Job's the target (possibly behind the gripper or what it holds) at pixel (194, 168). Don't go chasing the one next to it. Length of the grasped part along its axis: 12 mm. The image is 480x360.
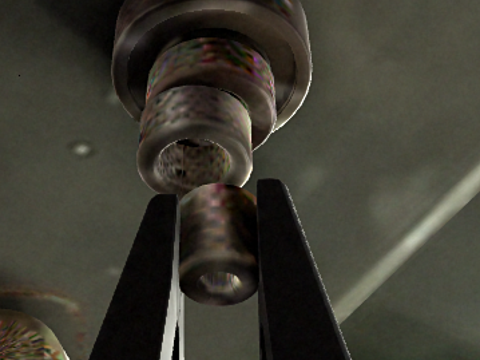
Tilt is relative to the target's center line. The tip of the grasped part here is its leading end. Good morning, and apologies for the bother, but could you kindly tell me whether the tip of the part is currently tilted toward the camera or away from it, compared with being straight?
Toward

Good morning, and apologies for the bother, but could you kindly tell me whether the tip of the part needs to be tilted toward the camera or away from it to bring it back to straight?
Away

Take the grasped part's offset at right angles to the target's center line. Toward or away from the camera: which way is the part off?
Away from the camera

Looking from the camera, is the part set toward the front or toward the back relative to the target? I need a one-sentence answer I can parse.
It is set toward the back.

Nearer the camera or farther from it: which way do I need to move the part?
Nearer the camera.

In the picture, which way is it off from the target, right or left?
right

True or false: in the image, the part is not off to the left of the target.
True

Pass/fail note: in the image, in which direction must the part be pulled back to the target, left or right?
Left
